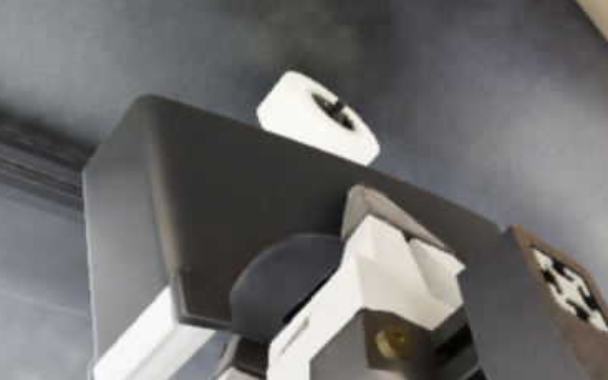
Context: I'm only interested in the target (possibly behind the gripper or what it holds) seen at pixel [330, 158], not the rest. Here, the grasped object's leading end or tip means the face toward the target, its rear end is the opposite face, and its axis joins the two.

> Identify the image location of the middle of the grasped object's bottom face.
(327, 217)

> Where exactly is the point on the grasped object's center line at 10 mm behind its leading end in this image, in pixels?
(335, 240)

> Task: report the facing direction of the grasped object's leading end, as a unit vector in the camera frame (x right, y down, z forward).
[-0.33, -0.69, 0.65]

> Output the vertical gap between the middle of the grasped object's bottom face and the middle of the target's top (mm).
35.1

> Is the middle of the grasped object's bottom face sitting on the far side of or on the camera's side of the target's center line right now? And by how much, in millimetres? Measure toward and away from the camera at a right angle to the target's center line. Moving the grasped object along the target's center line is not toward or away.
0.7 mm to the far side

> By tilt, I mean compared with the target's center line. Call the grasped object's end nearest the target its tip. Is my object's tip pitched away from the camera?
No.

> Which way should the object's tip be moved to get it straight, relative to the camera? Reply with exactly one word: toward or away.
away

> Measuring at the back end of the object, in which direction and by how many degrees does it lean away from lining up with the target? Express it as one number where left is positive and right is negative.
-5°

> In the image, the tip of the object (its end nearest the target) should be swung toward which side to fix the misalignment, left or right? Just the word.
right
